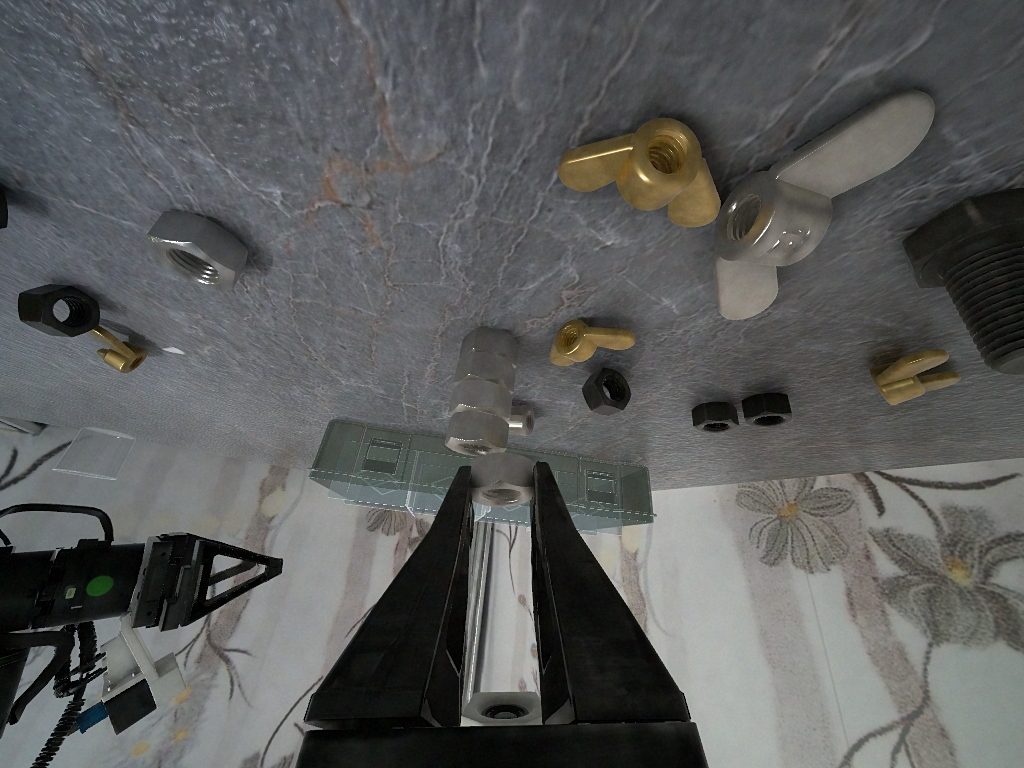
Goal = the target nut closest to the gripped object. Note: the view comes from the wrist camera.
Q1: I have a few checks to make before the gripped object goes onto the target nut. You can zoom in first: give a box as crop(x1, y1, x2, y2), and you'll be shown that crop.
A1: crop(400, 360, 610, 570)
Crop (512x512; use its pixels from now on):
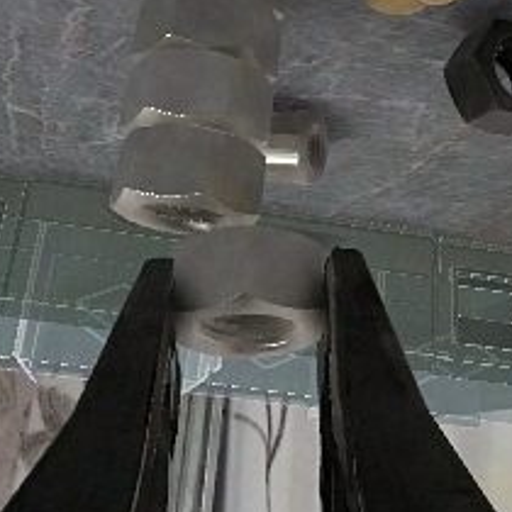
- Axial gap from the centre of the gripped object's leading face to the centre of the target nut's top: 6.1 mm
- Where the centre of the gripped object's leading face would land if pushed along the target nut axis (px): [251, 219]
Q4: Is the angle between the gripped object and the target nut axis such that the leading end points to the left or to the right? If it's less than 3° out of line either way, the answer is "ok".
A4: Left
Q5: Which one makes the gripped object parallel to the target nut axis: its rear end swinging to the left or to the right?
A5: Left
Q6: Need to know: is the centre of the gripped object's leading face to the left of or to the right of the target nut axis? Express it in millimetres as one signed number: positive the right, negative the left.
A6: 11.3
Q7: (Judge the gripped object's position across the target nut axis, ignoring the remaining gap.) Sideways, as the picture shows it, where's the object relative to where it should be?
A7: Too far right
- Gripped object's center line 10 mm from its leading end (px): [247, 315]
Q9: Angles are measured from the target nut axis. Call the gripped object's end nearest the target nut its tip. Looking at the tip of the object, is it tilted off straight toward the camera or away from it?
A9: Away
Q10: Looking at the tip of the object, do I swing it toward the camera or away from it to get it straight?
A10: Toward
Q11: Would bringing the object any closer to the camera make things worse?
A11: Yes
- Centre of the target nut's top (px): [183, 219]
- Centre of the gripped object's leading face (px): [247, 255]
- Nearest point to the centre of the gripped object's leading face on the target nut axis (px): [177, 254]
